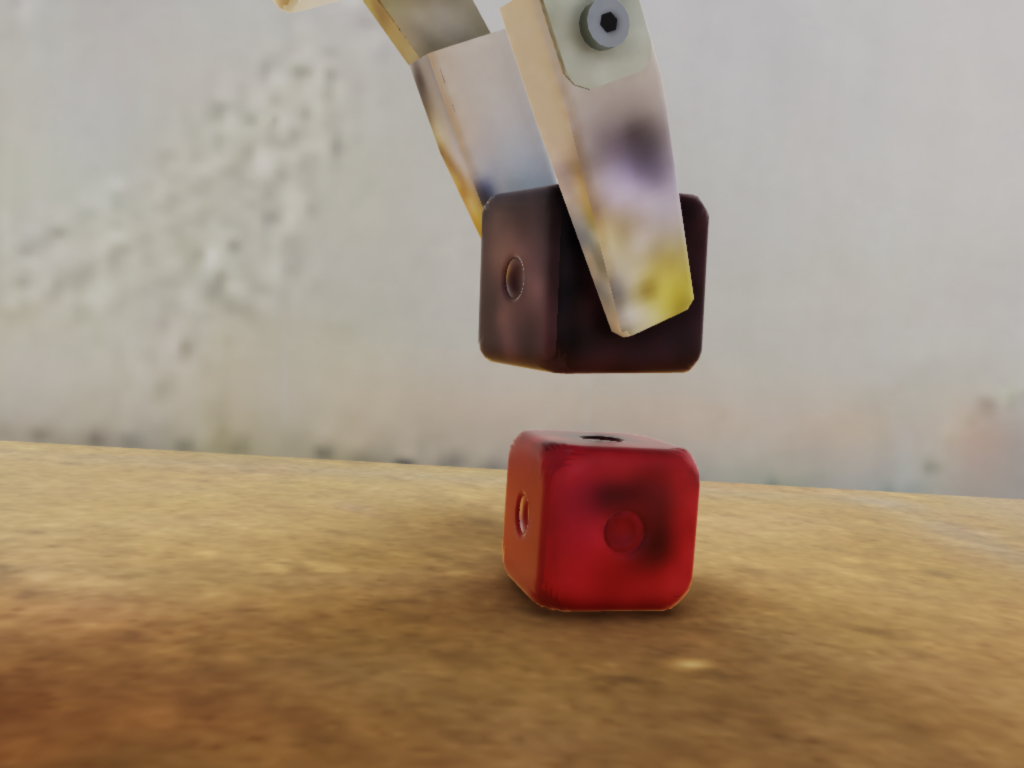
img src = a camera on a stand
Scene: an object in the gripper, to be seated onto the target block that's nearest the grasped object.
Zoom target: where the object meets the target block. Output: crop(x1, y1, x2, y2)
crop(360, 190, 760, 590)
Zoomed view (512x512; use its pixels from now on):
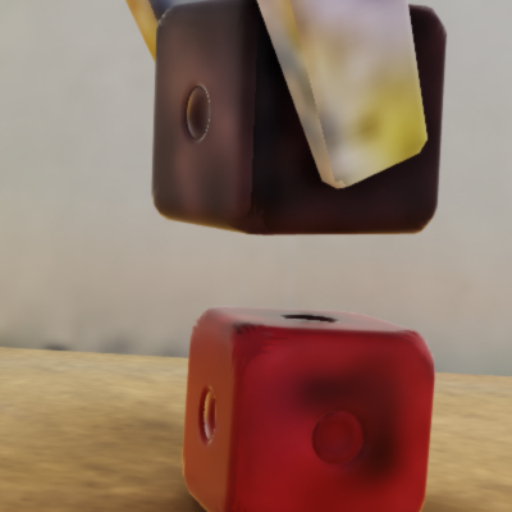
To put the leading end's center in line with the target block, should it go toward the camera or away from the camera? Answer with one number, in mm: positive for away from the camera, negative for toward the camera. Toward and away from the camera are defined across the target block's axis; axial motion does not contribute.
2.8
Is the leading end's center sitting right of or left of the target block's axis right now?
left
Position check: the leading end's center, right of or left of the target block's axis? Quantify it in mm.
left, 4.5 mm
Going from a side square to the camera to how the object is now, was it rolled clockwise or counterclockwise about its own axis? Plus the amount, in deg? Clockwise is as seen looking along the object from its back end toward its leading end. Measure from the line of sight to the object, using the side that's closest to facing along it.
counterclockwise, 31.5°
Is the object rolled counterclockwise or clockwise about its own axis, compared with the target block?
counterclockwise
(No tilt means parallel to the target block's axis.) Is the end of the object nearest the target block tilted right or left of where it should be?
right
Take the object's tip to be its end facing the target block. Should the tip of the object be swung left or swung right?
It should be swung left.
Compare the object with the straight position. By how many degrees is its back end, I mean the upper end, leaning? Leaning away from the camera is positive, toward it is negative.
-2.2°
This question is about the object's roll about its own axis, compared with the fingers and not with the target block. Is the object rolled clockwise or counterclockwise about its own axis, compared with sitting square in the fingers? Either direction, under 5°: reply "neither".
neither
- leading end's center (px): (288, 226)
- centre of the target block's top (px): (309, 318)
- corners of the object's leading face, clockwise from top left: (148, 218), (320, 218), (440, 235), (248, 237)
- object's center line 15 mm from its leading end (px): (292, 134)
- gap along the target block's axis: 15.0 mm
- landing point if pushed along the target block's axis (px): (282, 318)
